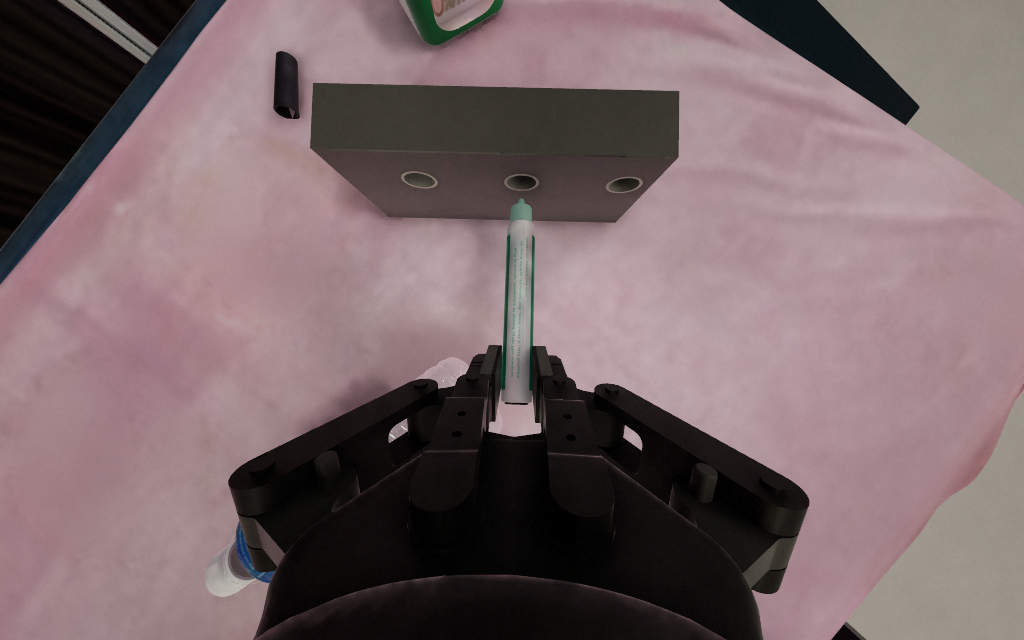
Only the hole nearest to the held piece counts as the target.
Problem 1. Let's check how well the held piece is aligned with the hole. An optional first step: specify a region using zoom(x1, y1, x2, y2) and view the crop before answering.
zoom(460, 150, 580, 270)
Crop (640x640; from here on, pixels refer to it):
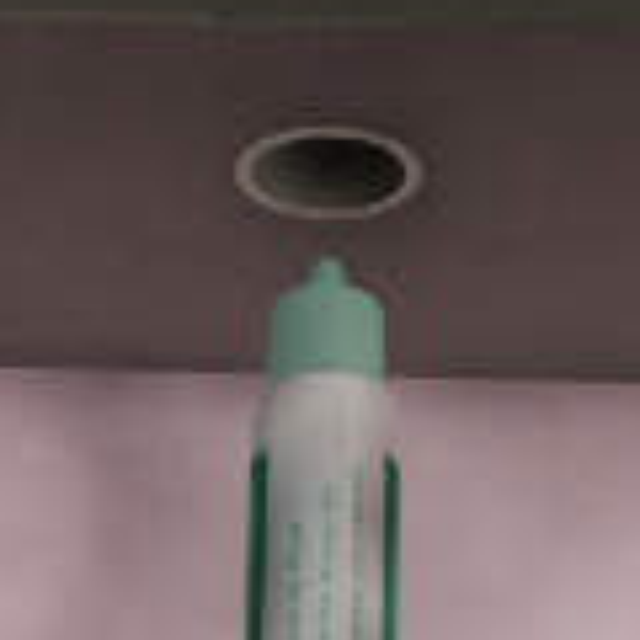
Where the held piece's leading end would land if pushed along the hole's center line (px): (329, 200)
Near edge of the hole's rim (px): (329, 135)
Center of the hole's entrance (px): (328, 175)
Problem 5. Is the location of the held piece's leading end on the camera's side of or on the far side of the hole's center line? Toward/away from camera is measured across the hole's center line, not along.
Far side
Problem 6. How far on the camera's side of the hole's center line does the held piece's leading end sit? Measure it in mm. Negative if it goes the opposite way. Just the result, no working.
-5.7
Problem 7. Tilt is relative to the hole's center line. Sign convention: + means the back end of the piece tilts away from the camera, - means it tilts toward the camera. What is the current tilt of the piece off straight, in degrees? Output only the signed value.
-12.5
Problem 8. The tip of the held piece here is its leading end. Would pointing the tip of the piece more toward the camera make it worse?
No
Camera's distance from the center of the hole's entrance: 19.2 cm
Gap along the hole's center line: 6.9 mm
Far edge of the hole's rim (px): (327, 211)
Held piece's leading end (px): (328, 260)
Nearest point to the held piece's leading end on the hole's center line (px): (326, 237)
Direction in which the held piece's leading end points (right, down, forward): [0.03, -0.97, 0.24]
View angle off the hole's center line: 64.0°
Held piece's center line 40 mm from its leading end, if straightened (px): (318, 614)
